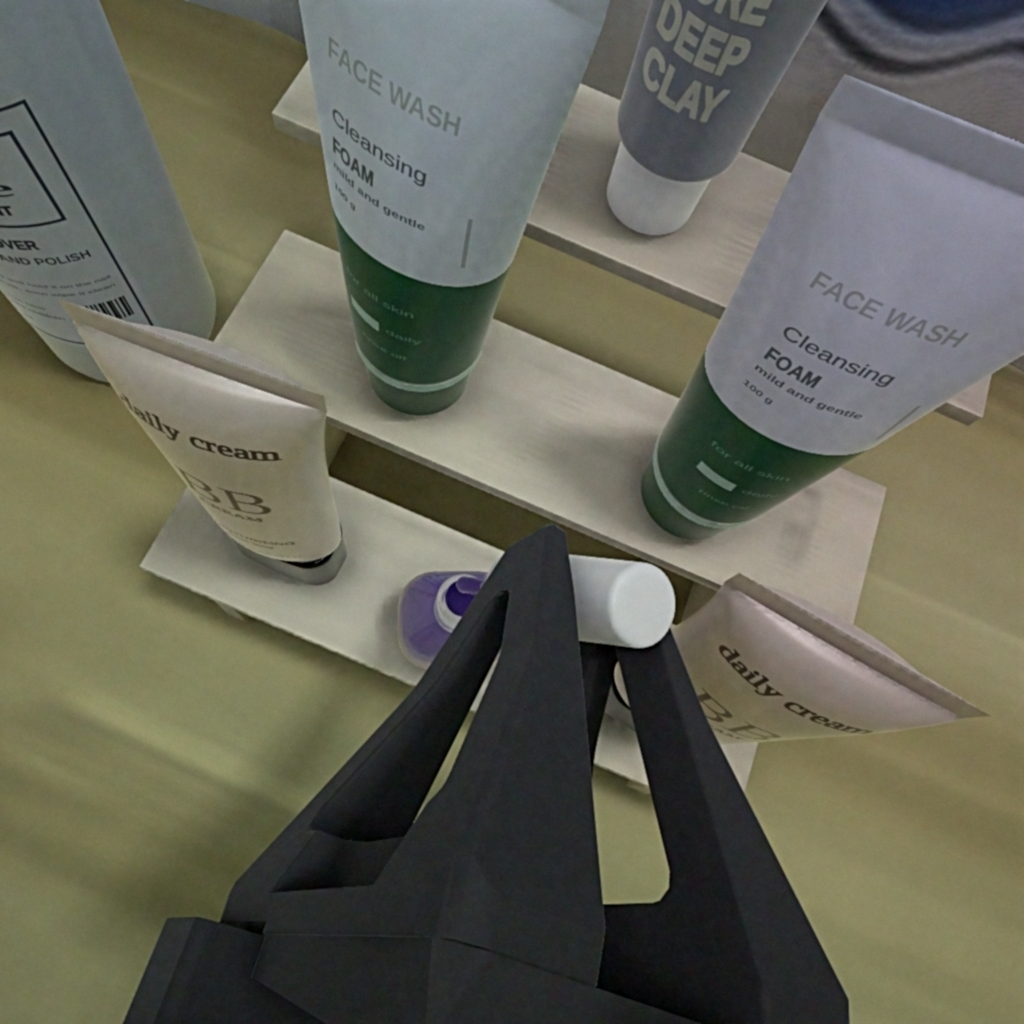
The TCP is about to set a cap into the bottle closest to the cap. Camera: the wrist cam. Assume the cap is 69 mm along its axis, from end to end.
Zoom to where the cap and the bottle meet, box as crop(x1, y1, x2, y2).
crop(400, 530, 520, 650)
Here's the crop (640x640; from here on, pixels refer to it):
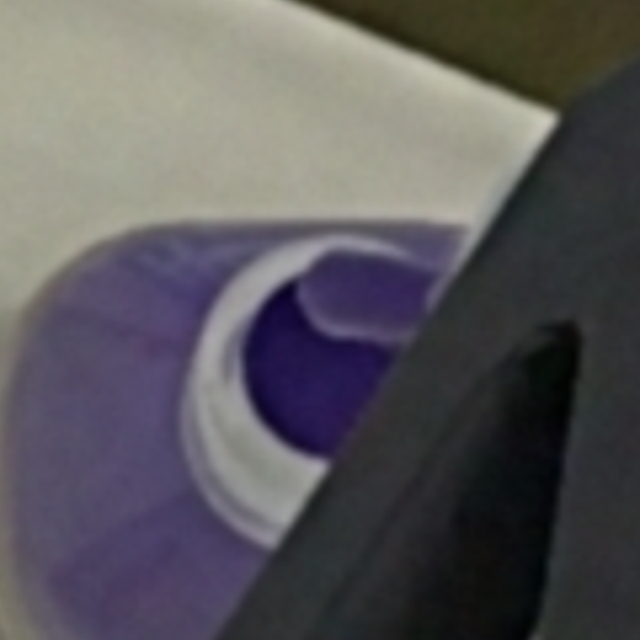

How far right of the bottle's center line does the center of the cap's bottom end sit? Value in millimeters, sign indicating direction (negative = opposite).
-0.9

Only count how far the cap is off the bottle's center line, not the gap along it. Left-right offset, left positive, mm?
0.9 mm

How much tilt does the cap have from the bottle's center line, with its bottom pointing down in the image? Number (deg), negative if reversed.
-14

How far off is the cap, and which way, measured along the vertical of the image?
2.8 mm toward the top

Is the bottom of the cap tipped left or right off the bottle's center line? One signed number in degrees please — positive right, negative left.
-23

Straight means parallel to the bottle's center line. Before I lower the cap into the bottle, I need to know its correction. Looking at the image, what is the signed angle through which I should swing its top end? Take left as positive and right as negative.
23°

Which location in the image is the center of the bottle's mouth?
[341, 361]

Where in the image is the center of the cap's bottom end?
[327, 288]

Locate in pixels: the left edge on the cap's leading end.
[287, 288]

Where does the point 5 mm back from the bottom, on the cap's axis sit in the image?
[377, 294]

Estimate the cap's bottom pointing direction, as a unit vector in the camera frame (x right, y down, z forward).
[-0.50, 0.03, 0.87]

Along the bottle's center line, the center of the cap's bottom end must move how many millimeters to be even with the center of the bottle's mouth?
Unclear when looking along the axis: probably 0 to 9 mm. A look from the side would help.

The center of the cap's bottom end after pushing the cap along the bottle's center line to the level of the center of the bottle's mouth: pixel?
[323, 301]

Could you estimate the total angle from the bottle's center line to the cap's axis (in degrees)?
27
